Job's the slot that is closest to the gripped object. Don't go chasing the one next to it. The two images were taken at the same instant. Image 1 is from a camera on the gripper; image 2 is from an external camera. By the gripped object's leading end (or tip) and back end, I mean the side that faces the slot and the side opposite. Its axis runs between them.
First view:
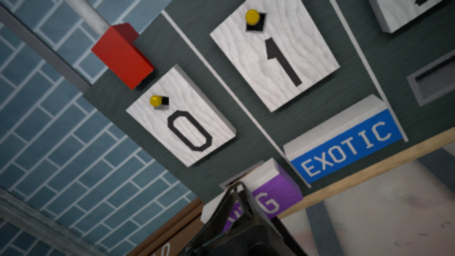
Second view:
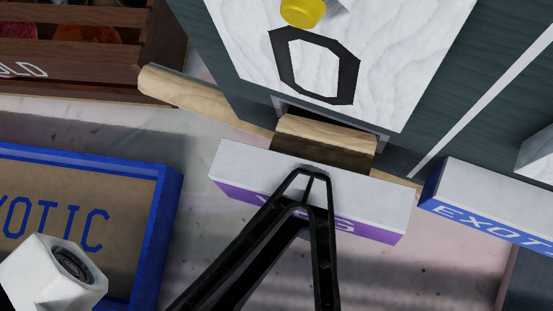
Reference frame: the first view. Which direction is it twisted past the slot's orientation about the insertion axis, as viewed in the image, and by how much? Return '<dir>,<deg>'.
counterclockwise,3

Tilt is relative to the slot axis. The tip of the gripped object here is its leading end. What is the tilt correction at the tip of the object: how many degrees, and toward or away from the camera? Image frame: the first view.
7° toward the camera

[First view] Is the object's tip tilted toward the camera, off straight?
No.

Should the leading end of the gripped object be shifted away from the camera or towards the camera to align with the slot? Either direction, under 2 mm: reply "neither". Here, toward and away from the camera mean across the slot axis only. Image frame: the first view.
Away
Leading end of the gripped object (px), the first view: (248, 181)
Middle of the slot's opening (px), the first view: (248, 182)
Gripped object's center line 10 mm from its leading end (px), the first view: (248, 188)
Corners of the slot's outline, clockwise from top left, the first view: (224, 185), (261, 164), (274, 179), (237, 198)
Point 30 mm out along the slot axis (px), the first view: (249, 208)
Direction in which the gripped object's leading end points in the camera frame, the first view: [0.06, -0.38, 0.92]
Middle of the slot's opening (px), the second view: (328, 125)
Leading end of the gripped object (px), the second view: (329, 130)
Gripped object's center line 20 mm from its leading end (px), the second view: (316, 174)
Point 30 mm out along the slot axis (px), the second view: (302, 190)
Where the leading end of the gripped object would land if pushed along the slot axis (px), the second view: (332, 124)
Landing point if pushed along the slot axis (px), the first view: (248, 179)
